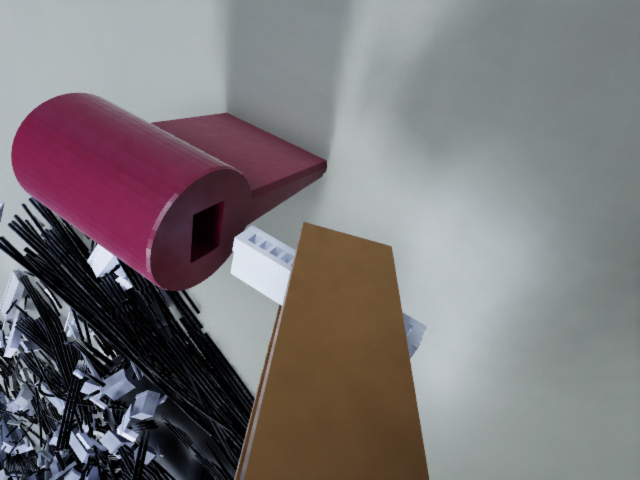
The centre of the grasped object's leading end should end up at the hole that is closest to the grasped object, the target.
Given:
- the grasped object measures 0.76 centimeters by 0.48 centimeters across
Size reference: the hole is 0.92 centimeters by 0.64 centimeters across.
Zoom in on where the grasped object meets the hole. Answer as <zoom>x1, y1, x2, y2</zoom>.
<zoom>160, 160, 300, 300</zoom>
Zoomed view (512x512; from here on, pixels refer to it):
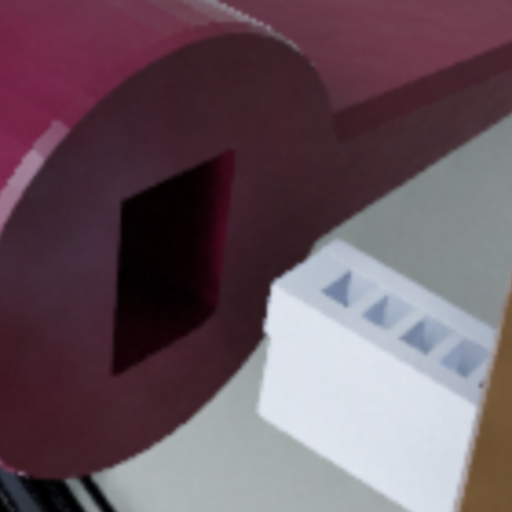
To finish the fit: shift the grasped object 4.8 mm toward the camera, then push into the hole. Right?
Not yet. Swing the grasped object's back end 3° toward the camera, pivoting on its leading end. Then make that move, and push it straight in.
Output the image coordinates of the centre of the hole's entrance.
[173, 263]
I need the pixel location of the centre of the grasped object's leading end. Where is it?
[292, 323]
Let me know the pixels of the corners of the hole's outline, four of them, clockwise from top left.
[121, 199], [236, 147], [217, 317], [110, 379]
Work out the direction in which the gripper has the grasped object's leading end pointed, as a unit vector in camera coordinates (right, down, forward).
[-0.84, -0.47, 0.25]
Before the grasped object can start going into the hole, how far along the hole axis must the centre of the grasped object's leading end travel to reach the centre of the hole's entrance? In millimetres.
3.7 mm
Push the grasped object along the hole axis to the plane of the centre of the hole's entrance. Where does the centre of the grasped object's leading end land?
[229, 285]
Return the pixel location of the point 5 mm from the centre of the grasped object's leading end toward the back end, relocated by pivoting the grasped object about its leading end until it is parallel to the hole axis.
[380, 377]
